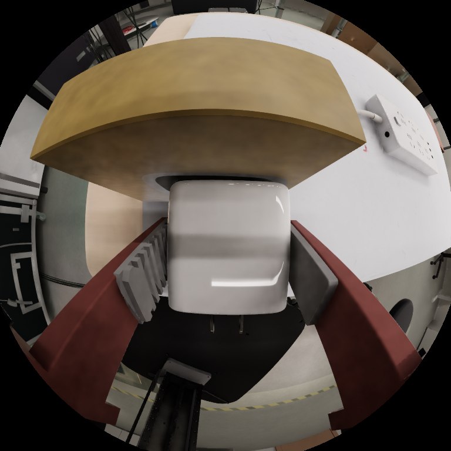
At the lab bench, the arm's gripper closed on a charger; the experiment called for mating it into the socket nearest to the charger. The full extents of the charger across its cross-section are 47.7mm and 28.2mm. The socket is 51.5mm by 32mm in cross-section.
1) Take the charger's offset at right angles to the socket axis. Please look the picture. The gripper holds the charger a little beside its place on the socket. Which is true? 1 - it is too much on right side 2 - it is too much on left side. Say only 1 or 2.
1
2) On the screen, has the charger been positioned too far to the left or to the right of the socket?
It has been positioned too far to the right.
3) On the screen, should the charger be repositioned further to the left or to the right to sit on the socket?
It should be repositioned further to the left.
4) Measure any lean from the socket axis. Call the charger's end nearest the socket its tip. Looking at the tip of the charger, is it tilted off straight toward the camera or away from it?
Away
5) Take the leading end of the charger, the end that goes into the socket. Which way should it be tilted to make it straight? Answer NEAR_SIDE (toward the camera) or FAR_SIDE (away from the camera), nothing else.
NEAR_SIDE
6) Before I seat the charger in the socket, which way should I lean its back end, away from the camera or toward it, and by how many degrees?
Away from the camera, by 3 degrees.
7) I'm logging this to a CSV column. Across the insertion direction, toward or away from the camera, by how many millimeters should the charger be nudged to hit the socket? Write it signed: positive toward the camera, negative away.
-5.6
